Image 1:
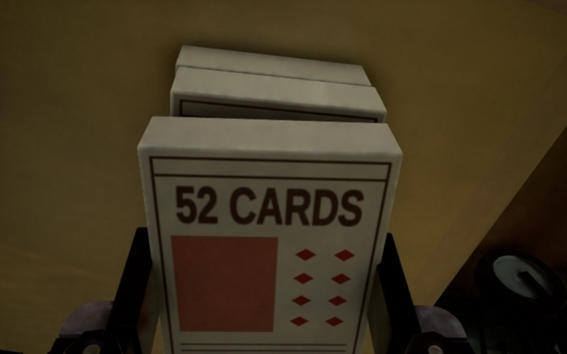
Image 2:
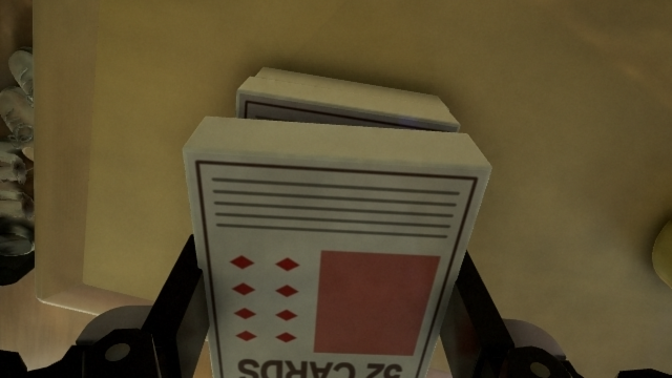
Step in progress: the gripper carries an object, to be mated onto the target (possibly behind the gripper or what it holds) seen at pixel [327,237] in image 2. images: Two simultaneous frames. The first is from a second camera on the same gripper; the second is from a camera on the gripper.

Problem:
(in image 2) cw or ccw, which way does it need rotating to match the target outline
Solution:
cw
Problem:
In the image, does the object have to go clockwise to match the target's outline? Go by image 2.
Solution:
Yes.
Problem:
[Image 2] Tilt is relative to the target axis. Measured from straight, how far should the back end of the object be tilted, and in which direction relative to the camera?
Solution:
4°, toward the camera
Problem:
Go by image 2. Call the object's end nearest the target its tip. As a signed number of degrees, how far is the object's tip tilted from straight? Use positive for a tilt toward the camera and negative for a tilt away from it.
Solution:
+4°
